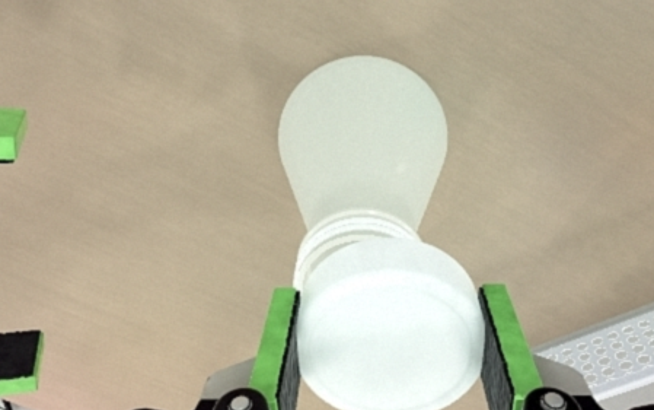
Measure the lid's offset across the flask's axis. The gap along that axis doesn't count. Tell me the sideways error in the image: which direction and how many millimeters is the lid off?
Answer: Right, 8 mm
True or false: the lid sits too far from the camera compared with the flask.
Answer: False
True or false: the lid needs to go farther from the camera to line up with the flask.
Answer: True
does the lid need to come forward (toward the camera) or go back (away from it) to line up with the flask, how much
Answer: back, 6 mm
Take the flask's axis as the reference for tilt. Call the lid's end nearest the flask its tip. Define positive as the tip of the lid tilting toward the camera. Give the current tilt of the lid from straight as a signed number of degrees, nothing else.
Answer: 2
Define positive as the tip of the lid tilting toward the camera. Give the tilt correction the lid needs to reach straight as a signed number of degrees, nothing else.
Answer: -2
